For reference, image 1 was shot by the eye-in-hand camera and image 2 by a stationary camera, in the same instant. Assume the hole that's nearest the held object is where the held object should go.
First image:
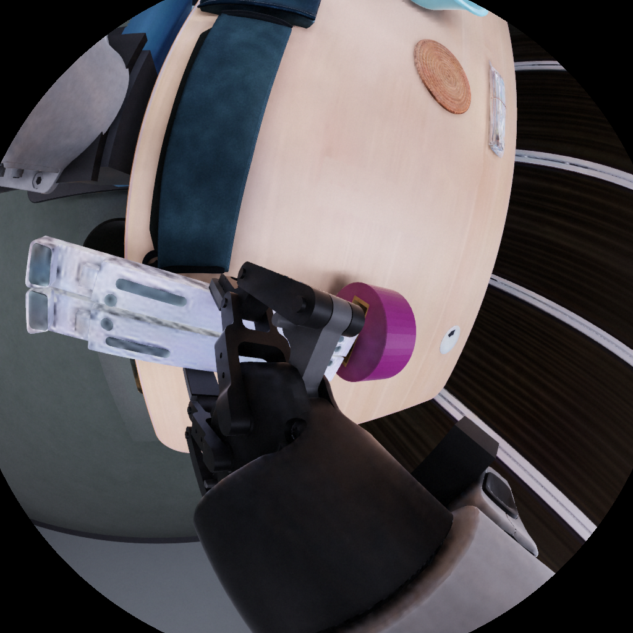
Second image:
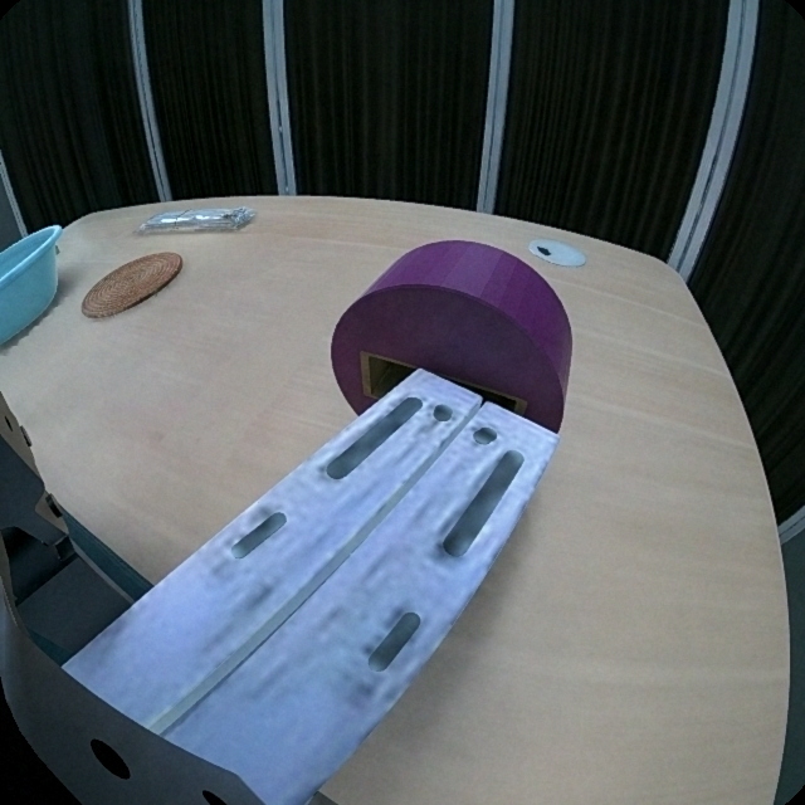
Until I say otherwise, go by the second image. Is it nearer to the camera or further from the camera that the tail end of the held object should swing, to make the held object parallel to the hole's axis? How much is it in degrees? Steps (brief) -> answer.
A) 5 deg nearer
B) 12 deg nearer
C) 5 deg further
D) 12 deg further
If it were straight, the held object would be seen about 48° from end-on
It's seen about 43° from end-on
Its tail end leans 48 - 43 = 5° nearer to the camera, so its leading end points further from the camera
=> C
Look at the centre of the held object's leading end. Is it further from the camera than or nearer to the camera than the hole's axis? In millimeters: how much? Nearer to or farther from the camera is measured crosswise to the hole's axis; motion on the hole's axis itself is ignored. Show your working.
The second image: leading end at [483, 418], hole at [437, 397]
The first image: leading end at [339, 353], hole at [350, 331]
Let g be the gap along the axis, d the offset away from the second image's camera, and s the offset to the right in the second image
s ≈ 20.2 mm
In the second image it looks -0.9 mm out along the axis: 0.75 g + 0.66 d - 0.05 s = -0.9
In the first image it looks 23.5 mm across the axis (down is positive): -0.57 d + 0.82 s = 23.5
Solving: g = 10.9 mm, d = -12.2 mm
=> 12.2 mm nearer
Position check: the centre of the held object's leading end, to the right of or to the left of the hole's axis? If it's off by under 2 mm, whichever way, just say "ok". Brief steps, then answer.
Leading end at [483, 418], hole at [437, 397]
Gap along the axis ≈ 11.0 mm
Pushed straight in, it lands at [490, 398]
Its miss has a component of 48.4 px to the right
Scale that way ≈ 2.4 px/mm
Offset = 48.4 / 2.4 = 20.2 mm
=> Right
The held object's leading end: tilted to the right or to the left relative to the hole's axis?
Right
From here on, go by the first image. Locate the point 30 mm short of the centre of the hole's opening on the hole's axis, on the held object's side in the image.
[326, 330]
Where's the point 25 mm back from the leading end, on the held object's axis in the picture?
[322, 350]
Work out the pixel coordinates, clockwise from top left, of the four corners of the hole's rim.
[354, 299], [367, 308], [346, 363], [335, 351]
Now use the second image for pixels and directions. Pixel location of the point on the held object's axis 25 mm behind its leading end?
[451, 456]
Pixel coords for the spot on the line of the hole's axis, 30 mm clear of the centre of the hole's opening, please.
[411, 449]
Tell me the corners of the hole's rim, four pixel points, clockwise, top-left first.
[368, 354], [517, 400], [504, 439], [371, 395]
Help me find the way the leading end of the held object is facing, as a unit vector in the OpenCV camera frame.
[0.57, -0.50, 0.65]
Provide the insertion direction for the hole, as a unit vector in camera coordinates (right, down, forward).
[0.40, -0.67, 0.62]
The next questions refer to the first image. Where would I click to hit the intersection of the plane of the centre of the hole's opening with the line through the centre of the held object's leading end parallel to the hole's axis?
[347, 353]
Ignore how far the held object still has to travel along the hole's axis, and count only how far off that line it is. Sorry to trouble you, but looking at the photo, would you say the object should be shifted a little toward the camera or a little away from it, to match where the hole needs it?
toward
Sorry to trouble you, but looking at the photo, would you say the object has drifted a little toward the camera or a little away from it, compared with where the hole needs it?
away
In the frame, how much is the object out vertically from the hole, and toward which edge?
23.4 mm, toward the bottom edge
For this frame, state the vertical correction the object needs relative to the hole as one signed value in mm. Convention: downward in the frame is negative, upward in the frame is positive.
+23.4 mm
